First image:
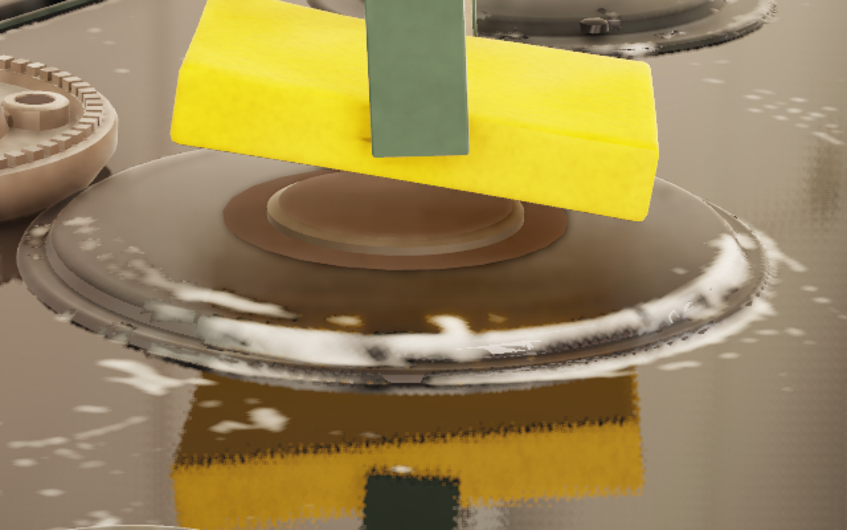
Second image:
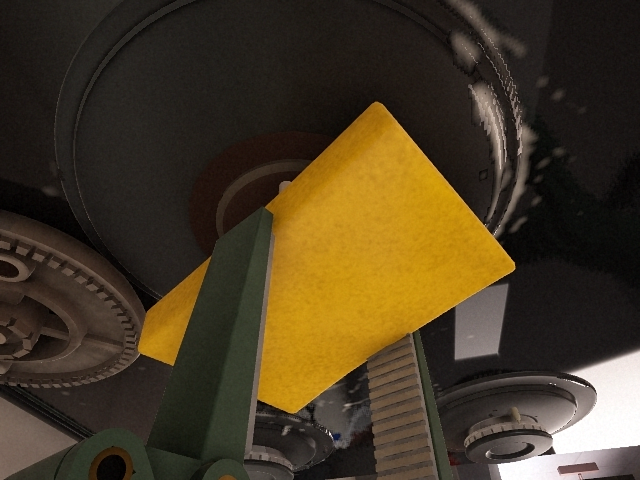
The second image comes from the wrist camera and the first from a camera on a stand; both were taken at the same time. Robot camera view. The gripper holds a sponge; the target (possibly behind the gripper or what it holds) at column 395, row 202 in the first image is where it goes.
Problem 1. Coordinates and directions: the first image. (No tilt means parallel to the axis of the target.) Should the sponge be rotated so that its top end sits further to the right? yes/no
no
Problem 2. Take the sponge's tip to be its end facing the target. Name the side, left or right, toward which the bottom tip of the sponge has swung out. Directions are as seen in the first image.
left
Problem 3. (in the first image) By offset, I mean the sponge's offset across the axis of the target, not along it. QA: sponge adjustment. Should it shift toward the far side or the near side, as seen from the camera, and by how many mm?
Far side, 11 mm
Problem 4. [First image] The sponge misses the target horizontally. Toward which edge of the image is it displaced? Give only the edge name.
right
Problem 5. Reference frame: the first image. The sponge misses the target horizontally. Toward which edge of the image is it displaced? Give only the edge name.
right
